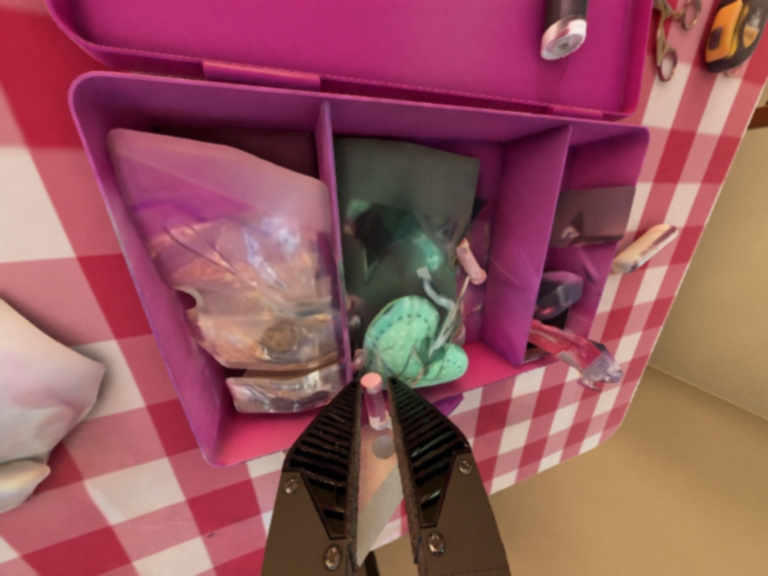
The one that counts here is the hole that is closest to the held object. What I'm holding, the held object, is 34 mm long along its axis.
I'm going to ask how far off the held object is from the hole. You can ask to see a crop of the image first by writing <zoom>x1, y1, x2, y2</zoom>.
<zoom>320, 360, 440, 480</zoom>
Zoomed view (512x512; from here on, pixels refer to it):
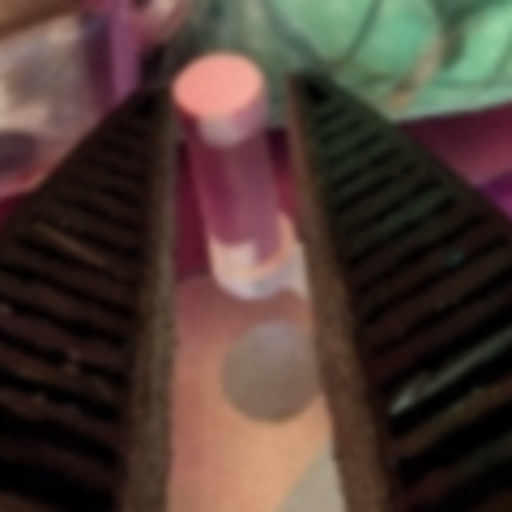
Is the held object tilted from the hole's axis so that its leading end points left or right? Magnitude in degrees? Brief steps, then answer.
Leading end at [256, 264]
30 mm back along its center line: [232, 100]
If it were straight, that would be at [230, 102]
The difference has a component of 2.2 px right
At about 7.51 px/mm, that's 2.2 / 7.51 = 0.3 mm
Its tail end leans asin(0.3 / 30) = 1° that way, so its leading end points left
Final answer: Left, 1°
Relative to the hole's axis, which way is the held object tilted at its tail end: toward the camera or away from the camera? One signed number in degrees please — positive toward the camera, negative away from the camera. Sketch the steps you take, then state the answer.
If it were straight, the held object would be seen about 40° from end-on
It's seen about 41° from end-on
Its tail end leans 41 - 40 = 1° away from the camera, so its leading end points toward the camera
Final answer: -1
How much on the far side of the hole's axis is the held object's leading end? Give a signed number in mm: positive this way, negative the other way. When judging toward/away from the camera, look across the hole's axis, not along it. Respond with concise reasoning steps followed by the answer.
Leading end at [256, 264], hole at [273, 370]
Gap along the axis ≈ 16.4 mm
Pushed straight in, it lands at [268, 342]
Its miss has a component of 27.7 px away from the camera
Scale that way ≈ 6.42 px/mm
Offset = 27.7 / 6.42 = 4.3 mm
Final answer: 4.3
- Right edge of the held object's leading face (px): [299, 255]
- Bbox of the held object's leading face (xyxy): [213, 227, 299, 303]
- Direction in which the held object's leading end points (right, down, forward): [0.10, 0.93, 0.36]
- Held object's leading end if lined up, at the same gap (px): [260, 290]
